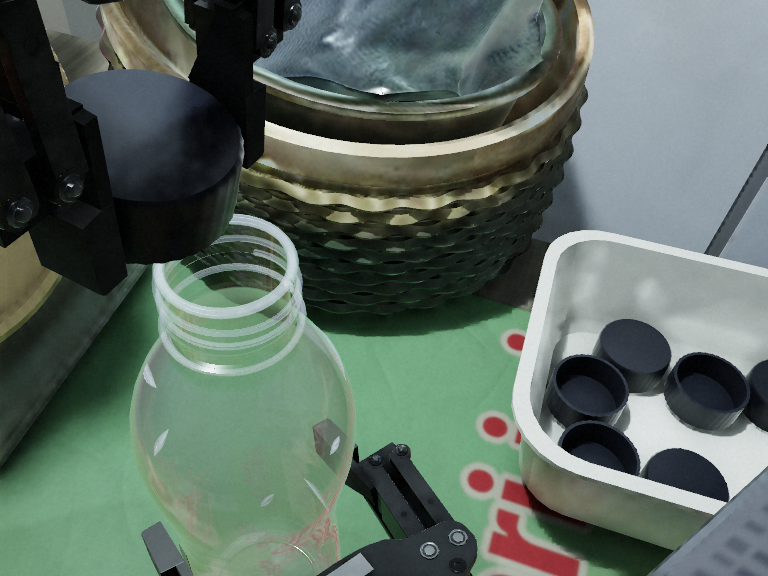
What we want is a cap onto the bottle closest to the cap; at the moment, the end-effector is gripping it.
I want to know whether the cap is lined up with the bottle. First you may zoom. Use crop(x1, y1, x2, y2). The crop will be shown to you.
crop(0, 0, 460, 460)
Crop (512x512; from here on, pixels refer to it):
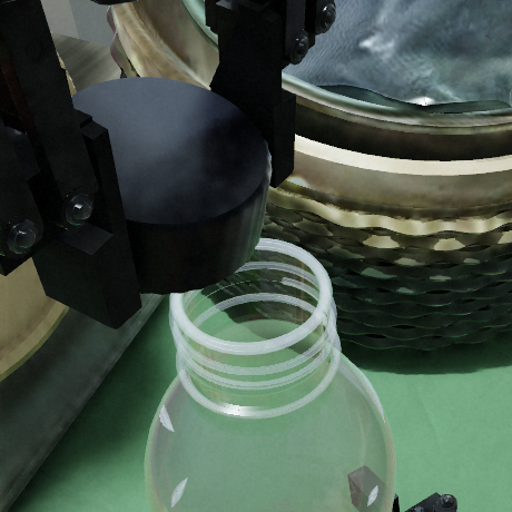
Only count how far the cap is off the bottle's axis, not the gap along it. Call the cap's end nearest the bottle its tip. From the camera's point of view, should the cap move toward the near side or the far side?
Toward the near side.
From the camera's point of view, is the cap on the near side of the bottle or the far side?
The far side.
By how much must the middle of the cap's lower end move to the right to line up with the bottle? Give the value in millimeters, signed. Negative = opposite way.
+15.6
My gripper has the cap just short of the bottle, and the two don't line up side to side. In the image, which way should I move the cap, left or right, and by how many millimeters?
Right, 15.6 mm
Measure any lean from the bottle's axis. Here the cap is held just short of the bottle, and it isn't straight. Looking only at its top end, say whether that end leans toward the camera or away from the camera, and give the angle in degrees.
Toward the camera, 8°
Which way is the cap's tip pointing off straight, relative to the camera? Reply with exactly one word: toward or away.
away
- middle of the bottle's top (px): (251, 289)
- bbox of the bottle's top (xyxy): [169, 236, 332, 349]
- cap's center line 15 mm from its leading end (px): (159, 157)
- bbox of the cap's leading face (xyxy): [45, 143, 262, 294]
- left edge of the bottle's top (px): (168, 302)
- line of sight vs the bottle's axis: 45 degrees
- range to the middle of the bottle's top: 17.5 cm
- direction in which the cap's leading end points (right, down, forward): [-0.27, 0.59, 0.76]
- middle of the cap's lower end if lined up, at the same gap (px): (244, 229)
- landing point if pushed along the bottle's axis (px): (171, 274)
